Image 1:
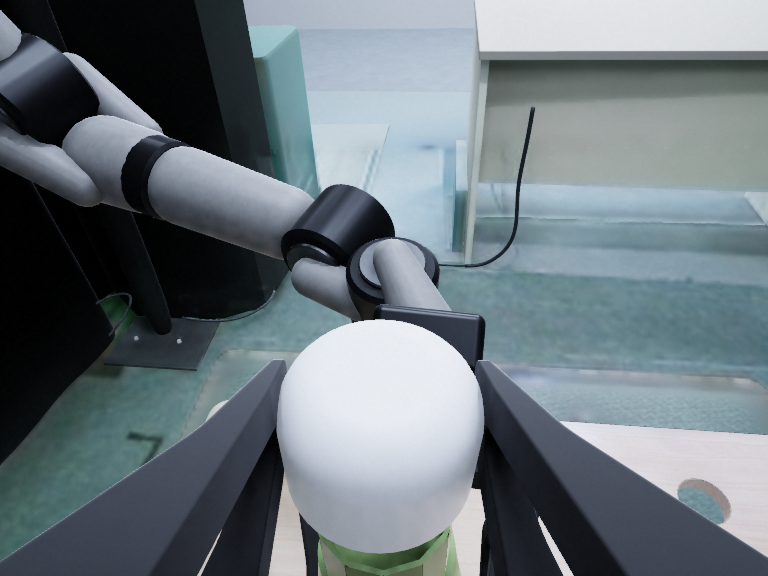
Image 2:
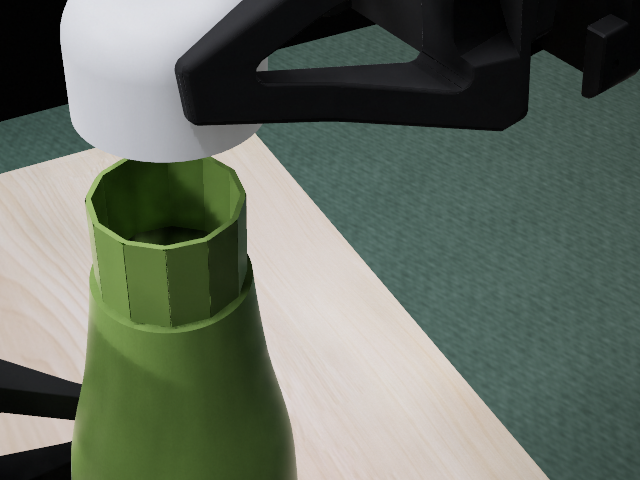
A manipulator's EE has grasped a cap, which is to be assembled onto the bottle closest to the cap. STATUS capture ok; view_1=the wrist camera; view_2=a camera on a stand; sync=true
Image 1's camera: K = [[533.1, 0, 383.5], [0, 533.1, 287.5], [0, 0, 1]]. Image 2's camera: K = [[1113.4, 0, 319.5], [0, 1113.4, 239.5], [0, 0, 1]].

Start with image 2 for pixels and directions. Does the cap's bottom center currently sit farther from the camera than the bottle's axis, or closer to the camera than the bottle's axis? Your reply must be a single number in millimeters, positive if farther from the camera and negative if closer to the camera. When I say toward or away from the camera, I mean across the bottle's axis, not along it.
1.0
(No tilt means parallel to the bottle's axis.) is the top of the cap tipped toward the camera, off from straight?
no
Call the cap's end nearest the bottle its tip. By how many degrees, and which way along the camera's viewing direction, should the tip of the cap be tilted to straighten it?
3° away from the camera
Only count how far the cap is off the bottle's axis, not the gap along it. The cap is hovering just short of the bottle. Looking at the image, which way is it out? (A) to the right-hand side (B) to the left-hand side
A
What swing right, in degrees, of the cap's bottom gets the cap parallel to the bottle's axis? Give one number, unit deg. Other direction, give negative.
-1
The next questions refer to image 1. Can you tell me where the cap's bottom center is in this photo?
(379, 458)
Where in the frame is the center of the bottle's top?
(383, 501)
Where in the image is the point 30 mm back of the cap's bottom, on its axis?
(382, 374)
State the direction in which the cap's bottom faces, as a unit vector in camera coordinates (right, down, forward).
[-0.02, 0.75, 0.66]
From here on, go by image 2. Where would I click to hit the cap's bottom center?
(170, 107)
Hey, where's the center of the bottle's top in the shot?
(166, 195)
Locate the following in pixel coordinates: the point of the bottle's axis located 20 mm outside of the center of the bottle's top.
(161, 126)
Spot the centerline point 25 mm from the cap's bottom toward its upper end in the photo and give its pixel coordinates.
(162, 3)
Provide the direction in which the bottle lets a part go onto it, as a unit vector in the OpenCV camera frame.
[-0.04, 0.75, 0.66]
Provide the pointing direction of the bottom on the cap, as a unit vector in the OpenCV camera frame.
[-0.02, 0.78, 0.62]
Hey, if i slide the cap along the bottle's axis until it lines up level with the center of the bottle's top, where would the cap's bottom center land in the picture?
(174, 192)
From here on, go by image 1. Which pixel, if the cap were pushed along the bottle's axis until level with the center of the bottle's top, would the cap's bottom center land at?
(383, 509)
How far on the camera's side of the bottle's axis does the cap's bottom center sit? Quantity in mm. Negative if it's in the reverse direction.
2.3
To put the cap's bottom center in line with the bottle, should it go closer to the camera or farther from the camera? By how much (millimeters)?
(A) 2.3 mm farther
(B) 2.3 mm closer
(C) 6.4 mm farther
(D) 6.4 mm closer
A
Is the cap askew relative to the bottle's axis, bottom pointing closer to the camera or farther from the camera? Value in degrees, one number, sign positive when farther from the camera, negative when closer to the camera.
1
